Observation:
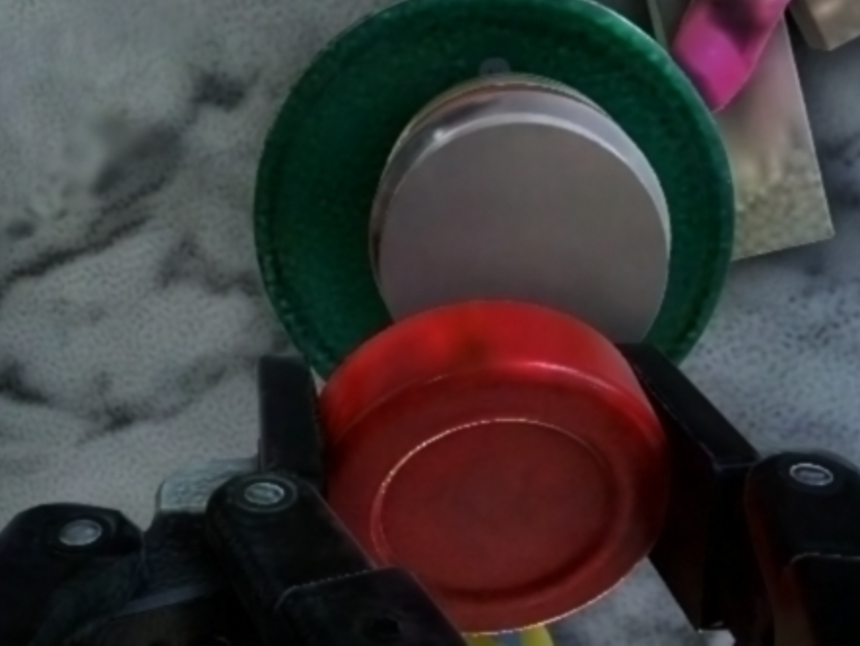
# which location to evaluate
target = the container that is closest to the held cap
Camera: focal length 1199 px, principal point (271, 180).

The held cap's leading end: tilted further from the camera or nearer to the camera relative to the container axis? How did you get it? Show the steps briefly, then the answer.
If it were straight, the held cap would be seen about 21° from end-on
It's seen about 43° from end-on
Its tail end leans 43 - 21 = 22° further from the camera, so its leading end points nearer to the camera
Final answer: Nearer
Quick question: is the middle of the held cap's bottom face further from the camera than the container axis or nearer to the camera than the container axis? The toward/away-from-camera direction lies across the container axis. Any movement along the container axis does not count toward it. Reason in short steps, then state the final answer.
Leading end at (474, 438), container at (521, 263)
Gap along the axis ≈ 15.7 mm
Pushed straight on, it lands at (473, 398)
Its miss has a component of 130.5 px further from the camera
Scale that way ≈ 6.89 px/mm
Offset = 130.5 / 6.89 = 18.9 mm
Final answer: Further
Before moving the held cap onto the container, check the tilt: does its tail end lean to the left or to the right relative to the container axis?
Right
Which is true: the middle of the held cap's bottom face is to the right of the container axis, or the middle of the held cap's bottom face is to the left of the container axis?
Left
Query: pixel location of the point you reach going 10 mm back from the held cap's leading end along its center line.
(489, 493)
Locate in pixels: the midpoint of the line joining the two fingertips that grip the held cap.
(450, 406)
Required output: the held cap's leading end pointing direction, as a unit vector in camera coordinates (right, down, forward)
[-0.04, -0.49, 0.87]
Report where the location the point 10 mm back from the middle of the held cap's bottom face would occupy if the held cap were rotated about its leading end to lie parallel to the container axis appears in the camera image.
(475, 469)
